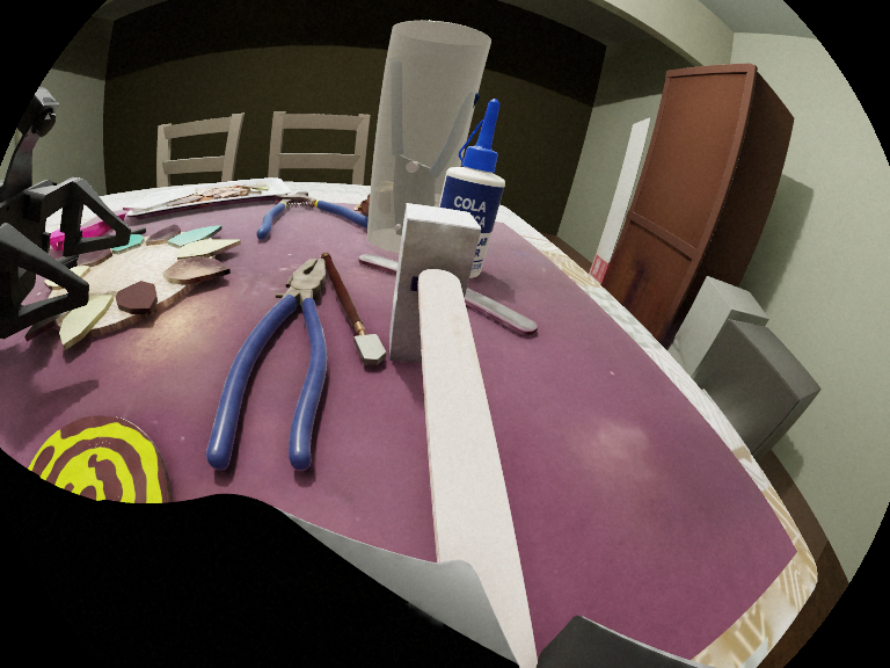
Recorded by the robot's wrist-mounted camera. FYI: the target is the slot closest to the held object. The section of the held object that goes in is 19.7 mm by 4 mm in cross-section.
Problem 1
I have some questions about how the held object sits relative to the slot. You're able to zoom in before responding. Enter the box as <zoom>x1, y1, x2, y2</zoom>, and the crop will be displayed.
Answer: <zoom>360, 210, 520, 370</zoom>
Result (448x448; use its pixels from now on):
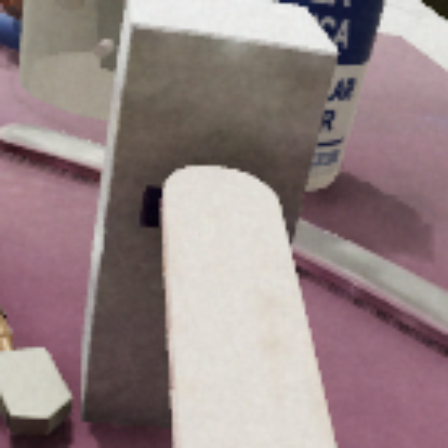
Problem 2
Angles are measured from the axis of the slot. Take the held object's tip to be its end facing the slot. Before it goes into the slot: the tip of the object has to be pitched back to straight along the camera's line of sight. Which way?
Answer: Away from the lens
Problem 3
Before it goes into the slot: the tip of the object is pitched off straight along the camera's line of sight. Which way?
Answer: Toward the lens
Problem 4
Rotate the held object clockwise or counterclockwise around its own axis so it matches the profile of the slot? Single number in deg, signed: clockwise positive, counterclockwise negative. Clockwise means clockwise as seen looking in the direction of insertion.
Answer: -1
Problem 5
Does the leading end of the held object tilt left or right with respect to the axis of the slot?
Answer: Right
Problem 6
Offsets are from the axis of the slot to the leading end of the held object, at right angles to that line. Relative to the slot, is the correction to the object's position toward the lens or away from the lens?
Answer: Away from the lens
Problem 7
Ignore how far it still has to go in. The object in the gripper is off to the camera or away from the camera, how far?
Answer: To the camera, 12 mm.
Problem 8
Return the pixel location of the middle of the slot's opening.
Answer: (208, 213)
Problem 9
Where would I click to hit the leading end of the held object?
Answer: (216, 175)
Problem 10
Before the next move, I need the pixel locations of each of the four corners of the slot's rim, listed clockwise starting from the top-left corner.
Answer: (149, 187), (273, 201), (264, 237), (144, 225)
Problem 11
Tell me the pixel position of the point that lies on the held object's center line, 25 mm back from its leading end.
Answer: (228, 259)
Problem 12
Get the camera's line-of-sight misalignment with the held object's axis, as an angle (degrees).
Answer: 31
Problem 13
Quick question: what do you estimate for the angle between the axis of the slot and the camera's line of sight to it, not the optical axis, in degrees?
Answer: 28
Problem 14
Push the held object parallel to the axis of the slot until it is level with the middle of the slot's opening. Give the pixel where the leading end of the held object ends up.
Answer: (211, 154)
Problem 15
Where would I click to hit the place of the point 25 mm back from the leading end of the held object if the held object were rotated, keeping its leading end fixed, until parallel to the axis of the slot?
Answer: (232, 244)
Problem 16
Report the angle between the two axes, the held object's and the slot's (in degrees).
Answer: 6
